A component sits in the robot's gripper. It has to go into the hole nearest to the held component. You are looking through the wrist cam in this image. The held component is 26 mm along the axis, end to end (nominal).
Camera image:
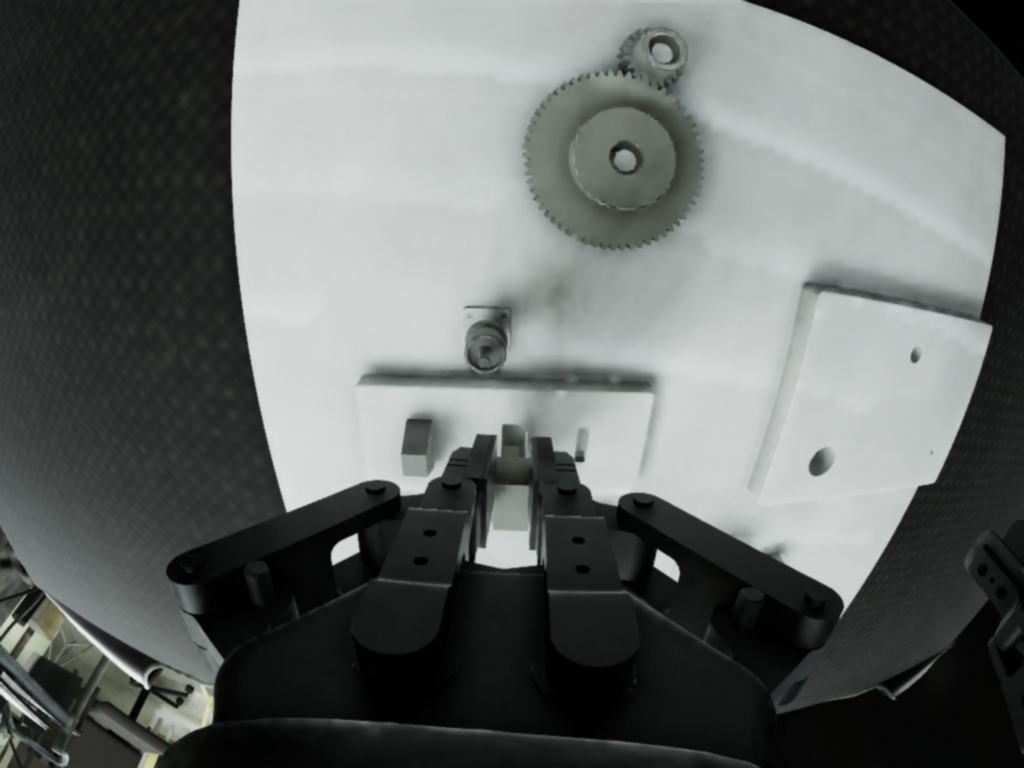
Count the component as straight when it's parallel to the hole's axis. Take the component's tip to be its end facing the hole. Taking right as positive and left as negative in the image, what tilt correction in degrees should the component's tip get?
-3°
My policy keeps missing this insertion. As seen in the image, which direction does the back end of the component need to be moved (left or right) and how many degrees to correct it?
Right, 3 degrees
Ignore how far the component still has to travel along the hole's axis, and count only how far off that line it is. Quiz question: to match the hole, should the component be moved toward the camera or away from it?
Toward it
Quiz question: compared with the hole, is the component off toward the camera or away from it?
Away from it
